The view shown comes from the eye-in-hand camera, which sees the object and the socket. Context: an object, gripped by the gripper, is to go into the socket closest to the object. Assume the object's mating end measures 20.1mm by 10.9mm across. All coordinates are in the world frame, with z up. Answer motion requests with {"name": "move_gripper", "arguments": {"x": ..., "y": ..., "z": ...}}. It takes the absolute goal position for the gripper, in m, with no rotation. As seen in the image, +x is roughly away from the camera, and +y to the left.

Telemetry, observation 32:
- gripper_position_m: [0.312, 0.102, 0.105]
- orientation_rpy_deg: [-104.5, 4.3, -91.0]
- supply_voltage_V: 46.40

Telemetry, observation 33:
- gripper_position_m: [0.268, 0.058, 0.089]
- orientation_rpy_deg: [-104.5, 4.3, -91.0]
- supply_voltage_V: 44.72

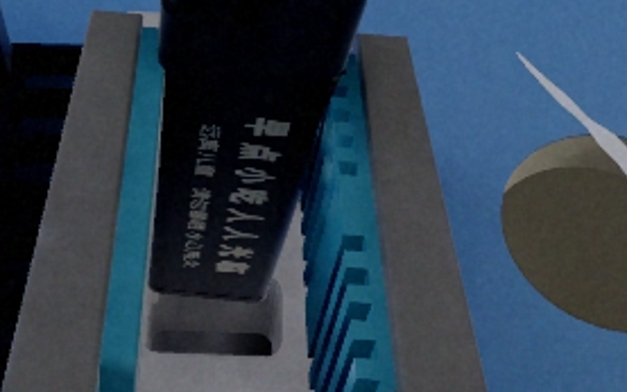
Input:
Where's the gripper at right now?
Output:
[0.268, 0.058, 0.089]
